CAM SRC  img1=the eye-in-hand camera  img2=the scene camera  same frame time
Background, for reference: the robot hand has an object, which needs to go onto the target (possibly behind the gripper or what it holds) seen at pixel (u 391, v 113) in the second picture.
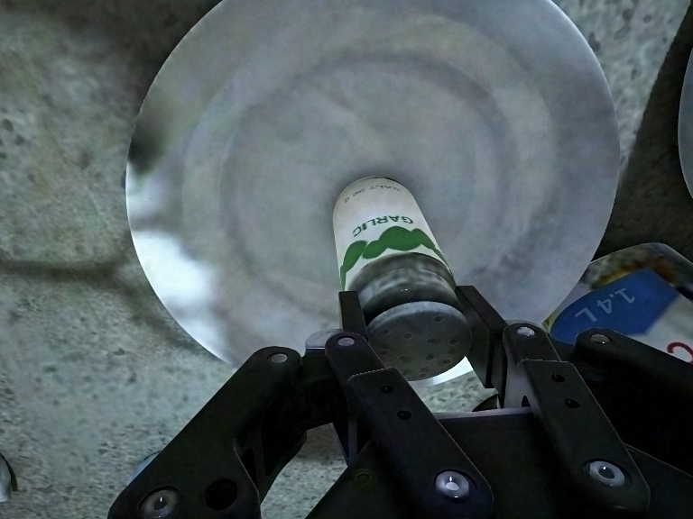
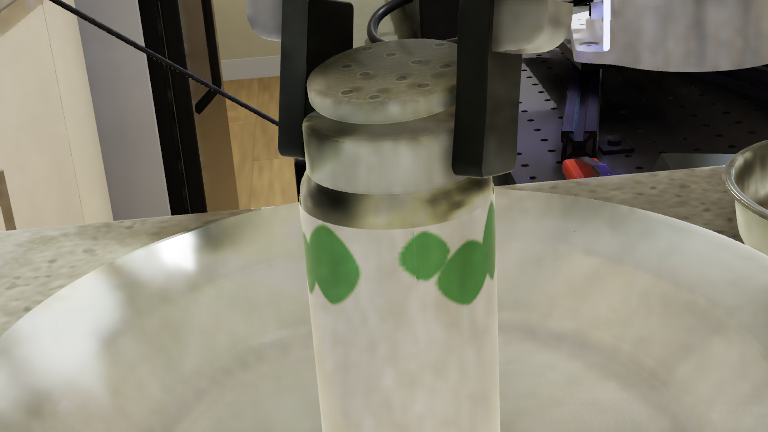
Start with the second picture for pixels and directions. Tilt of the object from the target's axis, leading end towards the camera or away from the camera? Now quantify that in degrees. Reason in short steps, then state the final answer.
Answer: If it were straight, the object would be seen about 75° from end-on
It's seen about 68° from end-on
Its tail end leans 75 - 68 = 7° towards the camera, so its leading end points away from the camera
=> 7 degrees away
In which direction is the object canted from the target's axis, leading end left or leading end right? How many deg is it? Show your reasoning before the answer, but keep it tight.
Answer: Leading end at (394, 88)
10 mm back along its center line: (388, 47)
If it were straight, that would be at (391, 45)
The difference has a component of 3.1 px left
At about 4.49 px/mm, that's 3.1 / 4.49 = 0.7 mm
Its tail end leans asin(0.7 / 10) = 4° that way, so its leading end points right
=> 4 degrees right
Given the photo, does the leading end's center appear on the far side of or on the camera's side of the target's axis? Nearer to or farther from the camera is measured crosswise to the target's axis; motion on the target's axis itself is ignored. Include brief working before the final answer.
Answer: The second picture: leading end at (394, 88), target at (391, 113)
The first picture: leading end at (414, 338), target at (410, 333)
Let g be the gap along the axis, d the offset away from the second picture's camera, and s the offset to the right in the second picture
s ≈ 0.9 mm
In the second picture it looks 5.4 mm out along the axis: 0.96 g + 0.28 d = 5.4
In the first picture it looks 2.1 mm out along the axis: 0.69 g - 0.71 d - 0.15 s = 2.1
Solving: g = 5.1 mm, d = 1.8 mm
=> far side
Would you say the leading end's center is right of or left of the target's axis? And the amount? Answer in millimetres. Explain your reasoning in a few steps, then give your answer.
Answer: Leading end at (394, 88), target at (391, 113)
Gap along the axis ≈ 5.1 mm
Pushed straight on, it lands at (395, 110)
Its miss has a component of 4.1 px right
Scale that way ≈ 4.38 px/mm
Offset = 4.1 / 4.38 = 0.9 mm
=> 0.9 mm right
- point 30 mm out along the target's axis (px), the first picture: (431, 398)
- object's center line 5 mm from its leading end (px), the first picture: (417, 349)
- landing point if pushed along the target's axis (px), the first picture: (411, 328)
